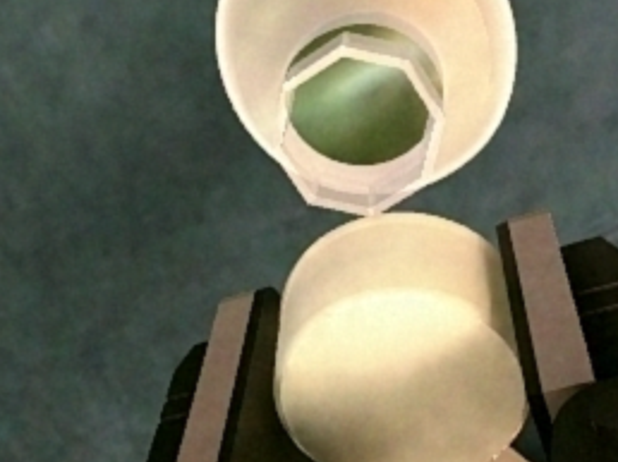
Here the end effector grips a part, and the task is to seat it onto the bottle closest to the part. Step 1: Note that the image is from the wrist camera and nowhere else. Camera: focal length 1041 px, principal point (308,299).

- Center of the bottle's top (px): (357,134)
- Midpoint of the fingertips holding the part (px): (403,337)
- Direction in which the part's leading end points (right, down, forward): [0.06, -0.55, 0.83]
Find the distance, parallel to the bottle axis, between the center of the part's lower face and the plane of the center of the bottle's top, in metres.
Can't tell exactly when looking along the axis: probably 0.0200 to 0.0370 m. A side view would help.
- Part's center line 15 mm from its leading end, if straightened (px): (401,370)
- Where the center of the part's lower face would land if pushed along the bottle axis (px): (398,247)
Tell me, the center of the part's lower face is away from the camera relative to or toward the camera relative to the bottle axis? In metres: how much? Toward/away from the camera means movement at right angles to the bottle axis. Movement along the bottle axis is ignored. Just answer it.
Away, 0.0176 m
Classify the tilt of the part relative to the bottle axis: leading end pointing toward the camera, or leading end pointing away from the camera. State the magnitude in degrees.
Toward, 10 degrees
